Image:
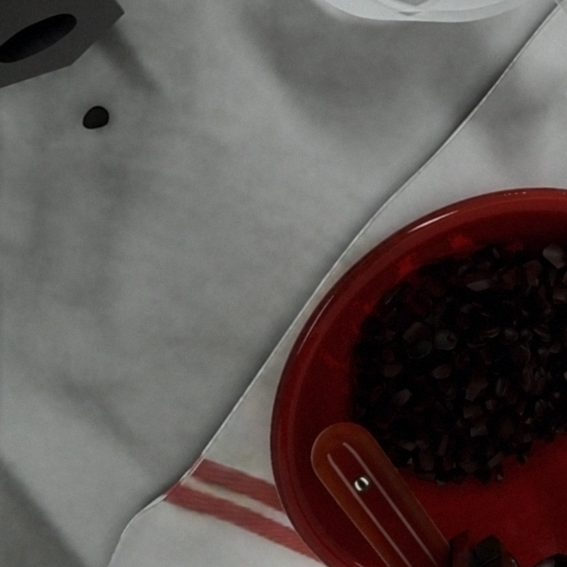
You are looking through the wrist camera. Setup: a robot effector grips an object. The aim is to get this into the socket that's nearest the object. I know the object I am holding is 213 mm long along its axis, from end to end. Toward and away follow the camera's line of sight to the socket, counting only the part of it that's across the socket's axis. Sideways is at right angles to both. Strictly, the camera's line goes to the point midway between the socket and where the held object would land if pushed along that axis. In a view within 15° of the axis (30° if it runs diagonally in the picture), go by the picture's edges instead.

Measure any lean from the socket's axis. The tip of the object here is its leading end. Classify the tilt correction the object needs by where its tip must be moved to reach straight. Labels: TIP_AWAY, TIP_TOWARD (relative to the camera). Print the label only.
TIP_TOWARD
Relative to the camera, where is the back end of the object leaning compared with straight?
Toward the camera
